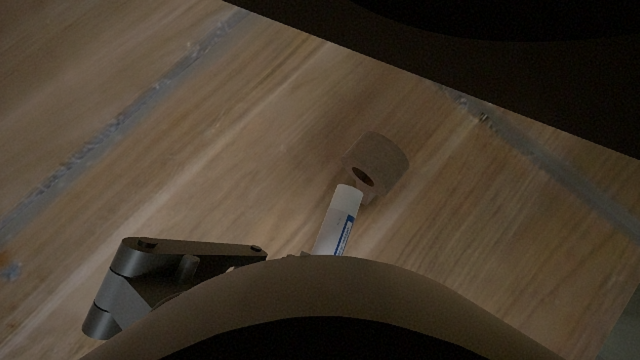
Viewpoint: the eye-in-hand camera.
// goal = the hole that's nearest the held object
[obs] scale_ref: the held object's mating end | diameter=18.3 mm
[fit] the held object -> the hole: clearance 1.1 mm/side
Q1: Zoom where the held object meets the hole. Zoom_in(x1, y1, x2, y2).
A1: zoom_in(280, 110, 420, 250)
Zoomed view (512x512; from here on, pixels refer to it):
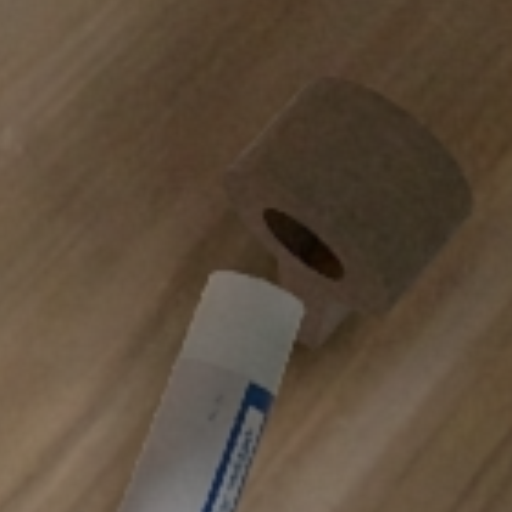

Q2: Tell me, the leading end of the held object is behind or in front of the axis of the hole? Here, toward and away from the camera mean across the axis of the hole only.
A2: in front

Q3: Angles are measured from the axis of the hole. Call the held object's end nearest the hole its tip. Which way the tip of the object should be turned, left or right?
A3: It should be turned to the right.

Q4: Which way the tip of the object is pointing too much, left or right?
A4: It points too much to the left.

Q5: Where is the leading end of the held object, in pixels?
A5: (257, 292)

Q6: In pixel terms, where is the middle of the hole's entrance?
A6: (303, 244)

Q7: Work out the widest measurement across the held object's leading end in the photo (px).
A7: 100

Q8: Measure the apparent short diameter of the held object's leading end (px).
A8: 26

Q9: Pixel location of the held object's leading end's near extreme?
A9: (266, 280)

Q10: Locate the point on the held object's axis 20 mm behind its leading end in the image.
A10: (219, 395)

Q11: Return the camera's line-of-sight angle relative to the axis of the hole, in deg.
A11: 73

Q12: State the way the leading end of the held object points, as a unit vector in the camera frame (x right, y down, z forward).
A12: [0.36, -0.90, 0.26]

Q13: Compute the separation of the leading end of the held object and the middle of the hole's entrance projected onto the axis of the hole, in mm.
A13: 15.6

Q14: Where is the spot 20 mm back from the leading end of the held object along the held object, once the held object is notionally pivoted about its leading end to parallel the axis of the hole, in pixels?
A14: (184, 374)

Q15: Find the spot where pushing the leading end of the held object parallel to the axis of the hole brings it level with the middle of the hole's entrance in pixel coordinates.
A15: (312, 230)

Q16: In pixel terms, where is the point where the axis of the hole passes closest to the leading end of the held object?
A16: (251, 303)
